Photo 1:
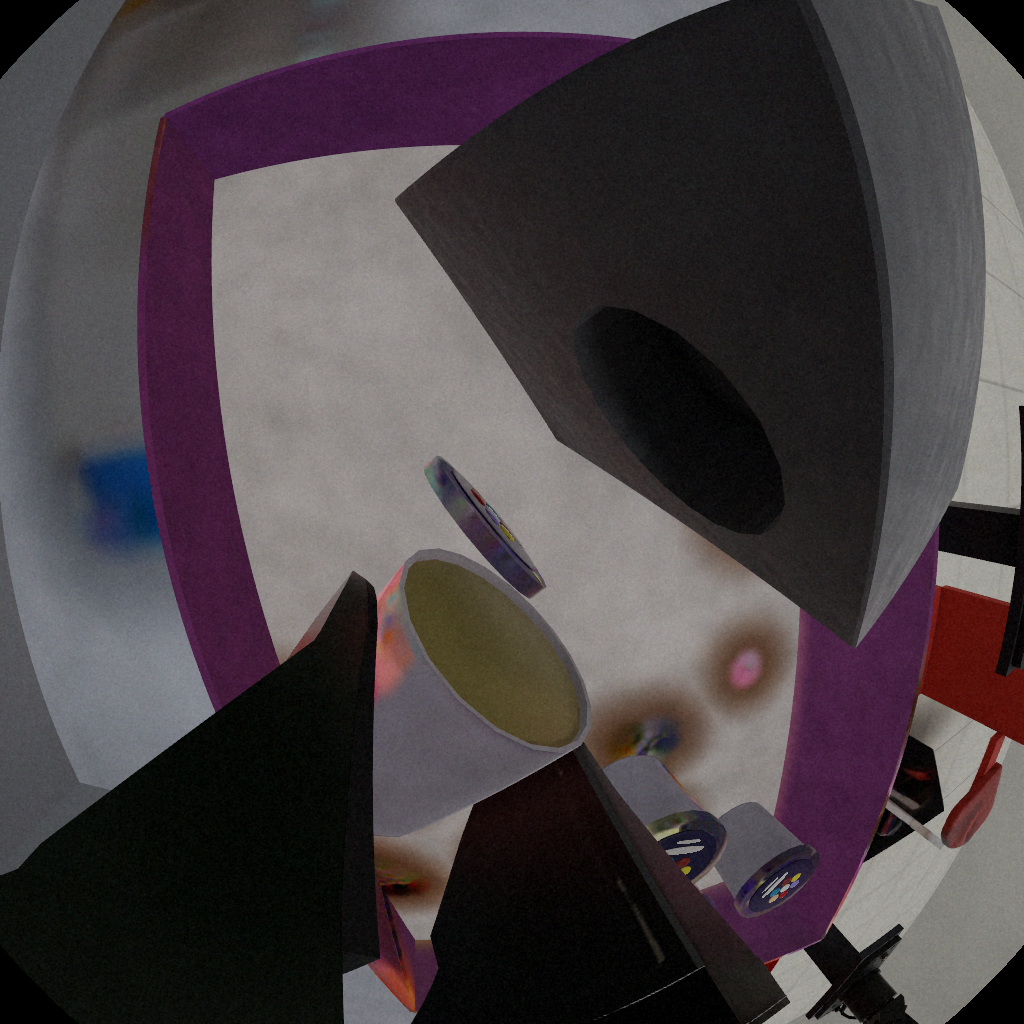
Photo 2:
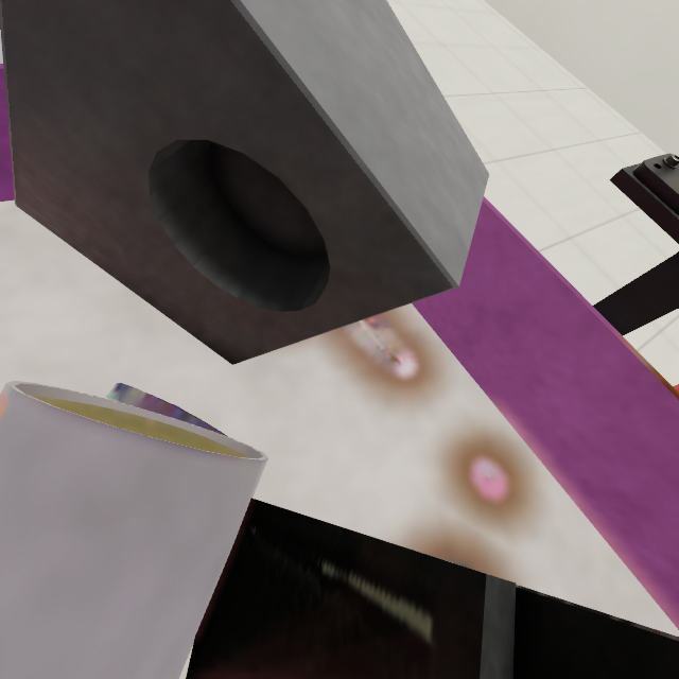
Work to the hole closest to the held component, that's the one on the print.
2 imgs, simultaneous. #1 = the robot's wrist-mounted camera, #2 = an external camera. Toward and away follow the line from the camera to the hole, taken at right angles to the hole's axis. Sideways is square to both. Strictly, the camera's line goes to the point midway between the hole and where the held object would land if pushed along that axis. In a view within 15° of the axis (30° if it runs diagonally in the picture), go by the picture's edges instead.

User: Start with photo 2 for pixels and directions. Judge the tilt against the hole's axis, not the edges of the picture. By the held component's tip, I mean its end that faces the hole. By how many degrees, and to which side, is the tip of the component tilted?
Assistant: 13° to the left

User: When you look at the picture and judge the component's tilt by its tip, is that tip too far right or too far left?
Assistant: The tip is too far left.

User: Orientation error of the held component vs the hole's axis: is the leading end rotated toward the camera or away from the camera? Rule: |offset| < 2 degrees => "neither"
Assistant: toward

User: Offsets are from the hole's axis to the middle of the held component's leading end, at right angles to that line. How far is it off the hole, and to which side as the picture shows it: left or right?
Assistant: 9.2 mm to the right

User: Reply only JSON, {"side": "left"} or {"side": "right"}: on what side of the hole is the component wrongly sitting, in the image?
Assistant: {"side": "right"}

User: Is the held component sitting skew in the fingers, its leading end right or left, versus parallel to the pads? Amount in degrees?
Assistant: left, 3 degrees
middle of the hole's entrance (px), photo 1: [669, 428]
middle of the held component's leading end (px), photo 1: [504, 642]
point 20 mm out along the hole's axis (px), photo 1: [587, 502]
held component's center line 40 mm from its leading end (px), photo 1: [380, 746]
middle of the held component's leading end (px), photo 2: [155, 421]
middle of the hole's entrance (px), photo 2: [239, 243]
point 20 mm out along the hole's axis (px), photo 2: [192, 298]
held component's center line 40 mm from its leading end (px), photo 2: [39, 675]
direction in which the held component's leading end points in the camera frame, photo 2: [0.30, -0.91, 0.27]
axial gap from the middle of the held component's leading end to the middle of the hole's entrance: 46.0 mm
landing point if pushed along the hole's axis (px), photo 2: [272, 262]
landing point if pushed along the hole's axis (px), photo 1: [696, 470]

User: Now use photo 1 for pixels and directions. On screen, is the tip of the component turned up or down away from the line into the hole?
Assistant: up

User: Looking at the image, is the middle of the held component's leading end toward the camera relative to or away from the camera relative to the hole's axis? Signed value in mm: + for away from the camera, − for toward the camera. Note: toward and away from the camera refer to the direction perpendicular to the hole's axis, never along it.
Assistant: 3.9

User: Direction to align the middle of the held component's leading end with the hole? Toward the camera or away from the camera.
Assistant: toward
